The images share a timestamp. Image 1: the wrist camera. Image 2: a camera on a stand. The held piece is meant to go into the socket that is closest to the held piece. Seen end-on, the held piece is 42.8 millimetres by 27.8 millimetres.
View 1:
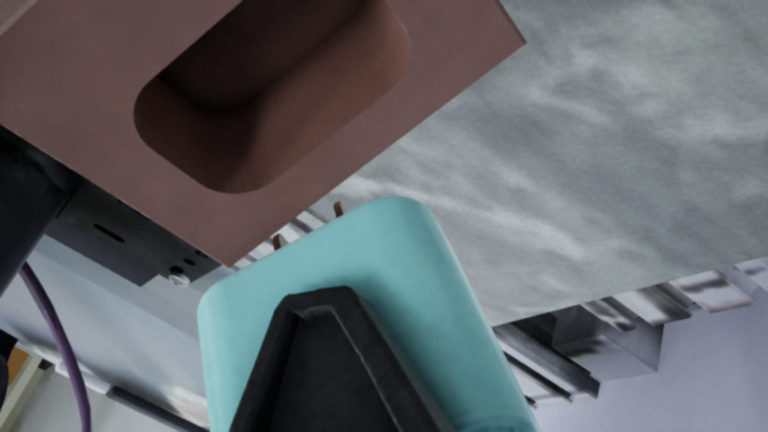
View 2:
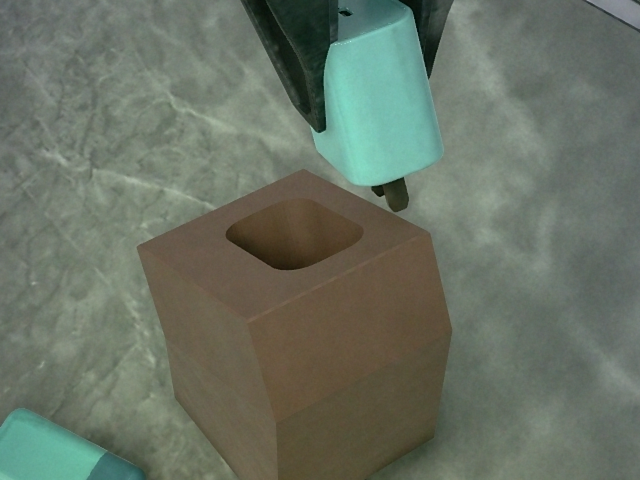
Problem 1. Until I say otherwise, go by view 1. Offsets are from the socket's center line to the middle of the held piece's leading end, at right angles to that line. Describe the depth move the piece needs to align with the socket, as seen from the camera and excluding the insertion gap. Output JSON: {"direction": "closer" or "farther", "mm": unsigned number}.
{"direction": "closer", "mm": 29}

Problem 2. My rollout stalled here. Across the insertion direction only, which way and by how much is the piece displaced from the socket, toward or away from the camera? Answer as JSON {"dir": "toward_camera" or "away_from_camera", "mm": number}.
{"dir": "away_from_camera", "mm": 29}

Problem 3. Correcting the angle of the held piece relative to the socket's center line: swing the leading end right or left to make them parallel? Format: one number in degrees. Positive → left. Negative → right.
0

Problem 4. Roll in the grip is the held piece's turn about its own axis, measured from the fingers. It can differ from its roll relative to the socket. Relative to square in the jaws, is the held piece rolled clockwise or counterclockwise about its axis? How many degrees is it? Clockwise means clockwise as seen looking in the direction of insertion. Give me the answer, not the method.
11° clockwise

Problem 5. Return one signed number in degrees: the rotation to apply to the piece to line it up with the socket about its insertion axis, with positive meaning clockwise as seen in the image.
-11
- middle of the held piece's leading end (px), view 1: (311, 223)
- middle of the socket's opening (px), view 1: (275, 86)
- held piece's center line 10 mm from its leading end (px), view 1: (322, 261)
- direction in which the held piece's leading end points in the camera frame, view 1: [-0.27, -0.65, 0.71]
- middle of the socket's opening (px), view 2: (293, 232)
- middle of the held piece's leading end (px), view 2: (392, 202)
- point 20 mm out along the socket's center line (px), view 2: (276, 170)
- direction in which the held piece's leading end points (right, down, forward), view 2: [0.24, 0.87, 0.44]
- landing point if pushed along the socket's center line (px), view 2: (393, 210)
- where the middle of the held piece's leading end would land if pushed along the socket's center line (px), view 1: (308, 214)
